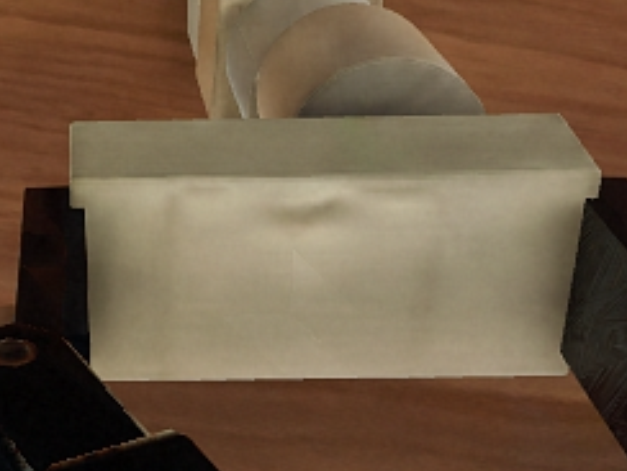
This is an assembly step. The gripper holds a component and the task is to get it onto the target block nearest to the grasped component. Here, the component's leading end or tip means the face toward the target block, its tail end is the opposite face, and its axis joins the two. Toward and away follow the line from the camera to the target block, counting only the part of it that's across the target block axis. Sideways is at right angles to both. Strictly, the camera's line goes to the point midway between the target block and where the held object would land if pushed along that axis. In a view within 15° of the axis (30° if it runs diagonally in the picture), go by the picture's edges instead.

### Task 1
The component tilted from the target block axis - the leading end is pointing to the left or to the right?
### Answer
right

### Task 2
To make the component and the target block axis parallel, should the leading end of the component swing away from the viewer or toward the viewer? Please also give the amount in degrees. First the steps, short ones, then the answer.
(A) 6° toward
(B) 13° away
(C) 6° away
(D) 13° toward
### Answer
Leading end at [307, 216]
10 mm back along its center line: [320, 257]
If it were straight, that would be at [321, 249]
The difference has a component of 7.7 px away from the viewer
At about 7.55 px/mm, that's 7.7 / 7.55 = 1.0 mm
Its tail end leans asin(1.0 / 10) = 6° that way, so its leading end points toward the viewer
Answer: C

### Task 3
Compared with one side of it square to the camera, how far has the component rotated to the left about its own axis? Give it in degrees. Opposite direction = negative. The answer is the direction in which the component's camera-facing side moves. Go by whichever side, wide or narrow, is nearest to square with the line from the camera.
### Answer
-18

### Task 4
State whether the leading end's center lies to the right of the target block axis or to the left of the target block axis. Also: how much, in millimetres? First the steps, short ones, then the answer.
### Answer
Leading end at [307, 216], target block at [388, 159]
Gap along the axis ≈ 14.1 mm
Pushed straight on, it lands at [290, 175]
Its miss has a component of 94.2 px to the left
Scale that way ≈ 7.43 px/mm
Offset = 94.2 / 7.43 = 12.7 mm
Answer: left, 12.7 mm

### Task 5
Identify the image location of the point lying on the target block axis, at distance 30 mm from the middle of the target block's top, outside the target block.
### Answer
[446, 252]

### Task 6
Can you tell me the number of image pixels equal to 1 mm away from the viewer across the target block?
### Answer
6.8

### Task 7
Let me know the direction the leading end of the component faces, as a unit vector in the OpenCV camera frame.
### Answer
[0.02, -0.44, 0.90]

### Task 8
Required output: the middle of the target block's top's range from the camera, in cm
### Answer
19.3 cm

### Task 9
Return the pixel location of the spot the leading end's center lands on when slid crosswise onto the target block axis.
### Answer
[413, 199]
